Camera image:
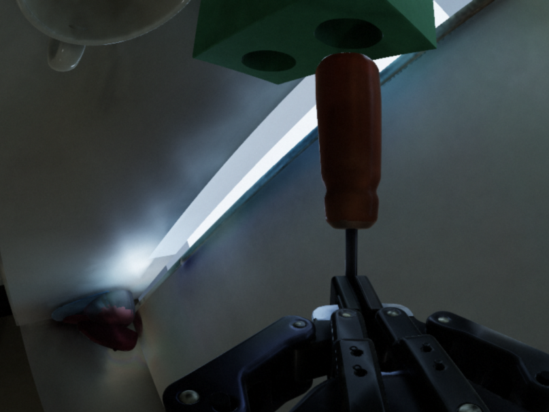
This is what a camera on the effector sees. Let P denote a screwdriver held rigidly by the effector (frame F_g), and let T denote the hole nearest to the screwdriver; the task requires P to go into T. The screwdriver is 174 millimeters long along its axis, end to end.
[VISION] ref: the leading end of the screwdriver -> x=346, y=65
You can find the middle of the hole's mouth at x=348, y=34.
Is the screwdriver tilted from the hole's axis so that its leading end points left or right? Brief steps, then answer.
Leading end at x=346, y=65
50 mm back along its center line: x=350, y=154
If it were straight, that would be at x=343, y=156
The difference has a component of 7.0 px right
At about 2.02 px/mm, that's 7.0 / 2.02 = 3.5 mm
Its rear end leans asin(3.5 / 50) = 4° that way, so its leading end points left
Answer: Left
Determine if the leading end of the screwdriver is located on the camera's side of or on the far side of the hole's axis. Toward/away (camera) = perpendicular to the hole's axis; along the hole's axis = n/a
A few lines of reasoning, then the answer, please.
Leading end at x=346, y=65, hole at x=348, y=34
Gap along the axis ≈ 21.9 mm
Pushed straight in, it lands at x=347, y=30
Its miss has a component of 4.5 px towards the camera
Scale that way ≈ 0.83 px/mm
Offset = 4.5 / 0.83 = 5.4 mm
Answer: Camera's side
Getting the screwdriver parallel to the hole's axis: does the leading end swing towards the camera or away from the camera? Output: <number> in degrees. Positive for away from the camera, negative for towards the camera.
-5
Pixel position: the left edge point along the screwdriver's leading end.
x=317, y=65
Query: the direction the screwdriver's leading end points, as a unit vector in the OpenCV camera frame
[0.00, -1.00, -0.04]
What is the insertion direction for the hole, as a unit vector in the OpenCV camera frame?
[0.06, -0.99, -0.15]
